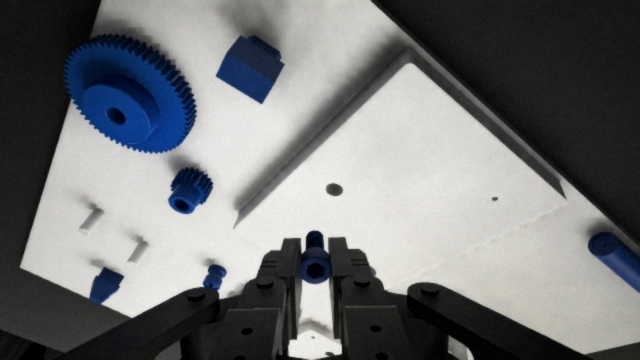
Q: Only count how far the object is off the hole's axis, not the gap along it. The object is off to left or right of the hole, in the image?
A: Left
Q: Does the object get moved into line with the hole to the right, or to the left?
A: right
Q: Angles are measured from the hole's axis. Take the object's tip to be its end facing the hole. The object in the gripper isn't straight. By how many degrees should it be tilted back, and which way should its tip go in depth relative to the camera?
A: 26°, tip toward the camera
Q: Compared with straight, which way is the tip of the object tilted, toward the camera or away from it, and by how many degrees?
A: Away from the camera, 26°
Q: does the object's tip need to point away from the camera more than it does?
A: no
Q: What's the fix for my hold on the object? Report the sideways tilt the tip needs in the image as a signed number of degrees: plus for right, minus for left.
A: 7°
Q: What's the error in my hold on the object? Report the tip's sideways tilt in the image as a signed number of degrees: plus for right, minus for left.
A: -7°
